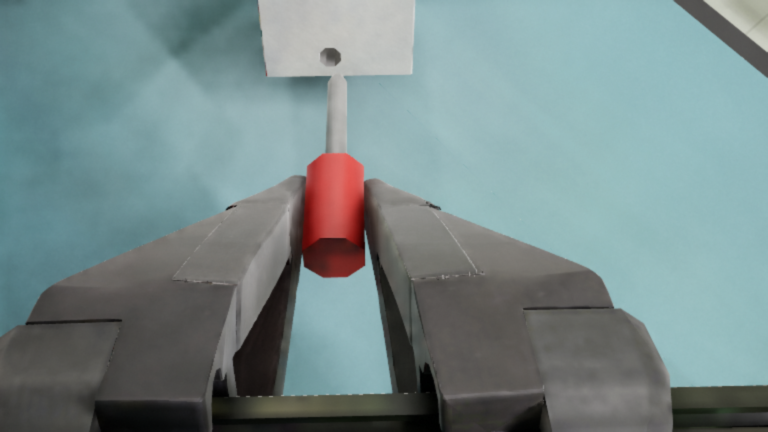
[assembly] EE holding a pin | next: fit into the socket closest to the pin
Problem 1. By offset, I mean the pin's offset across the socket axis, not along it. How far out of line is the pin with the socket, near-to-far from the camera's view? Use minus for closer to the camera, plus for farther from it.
-7.8 mm
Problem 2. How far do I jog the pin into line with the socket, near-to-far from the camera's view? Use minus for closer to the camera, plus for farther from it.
+7.8 mm
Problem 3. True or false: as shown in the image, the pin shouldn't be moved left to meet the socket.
False
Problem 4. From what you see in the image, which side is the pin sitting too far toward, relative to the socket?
The right
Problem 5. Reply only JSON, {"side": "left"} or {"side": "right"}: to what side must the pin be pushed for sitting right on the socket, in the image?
{"side": "left"}
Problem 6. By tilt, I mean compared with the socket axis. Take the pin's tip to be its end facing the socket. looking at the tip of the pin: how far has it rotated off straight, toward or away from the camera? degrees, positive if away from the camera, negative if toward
-3°
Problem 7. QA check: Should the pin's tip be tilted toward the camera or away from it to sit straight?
The tip should be tilted 3° away from the camera.
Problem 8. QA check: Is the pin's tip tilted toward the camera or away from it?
The tip is tilted 3° toward the camera.
